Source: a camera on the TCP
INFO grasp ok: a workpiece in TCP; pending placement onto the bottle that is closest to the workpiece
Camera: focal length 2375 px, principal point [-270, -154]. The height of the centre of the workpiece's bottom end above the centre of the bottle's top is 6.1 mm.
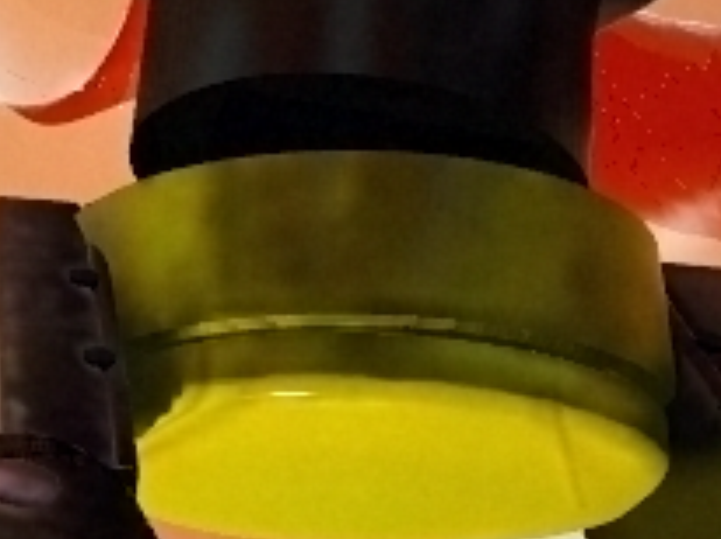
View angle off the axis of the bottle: 64°
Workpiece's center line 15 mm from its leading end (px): [358, 479]

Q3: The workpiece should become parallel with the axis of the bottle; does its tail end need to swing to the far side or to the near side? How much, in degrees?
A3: Near side, 5°
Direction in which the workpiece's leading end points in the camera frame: [0.09, -0.87, 0.48]
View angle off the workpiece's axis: 70°
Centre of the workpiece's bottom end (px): [350, 261]

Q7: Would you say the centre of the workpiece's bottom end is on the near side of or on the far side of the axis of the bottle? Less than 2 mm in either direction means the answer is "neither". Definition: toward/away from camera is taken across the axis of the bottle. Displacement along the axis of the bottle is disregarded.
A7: neither
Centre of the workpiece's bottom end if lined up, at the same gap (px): [348, 262]
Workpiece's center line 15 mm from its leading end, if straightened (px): [334, 472]
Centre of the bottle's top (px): [354, 182]

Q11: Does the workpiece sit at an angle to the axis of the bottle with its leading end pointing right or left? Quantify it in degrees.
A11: Left, 6°

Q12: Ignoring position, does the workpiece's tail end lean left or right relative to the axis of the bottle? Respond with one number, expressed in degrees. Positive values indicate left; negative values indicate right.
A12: -6
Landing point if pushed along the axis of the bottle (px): [356, 181]
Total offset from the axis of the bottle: 0.02 cm
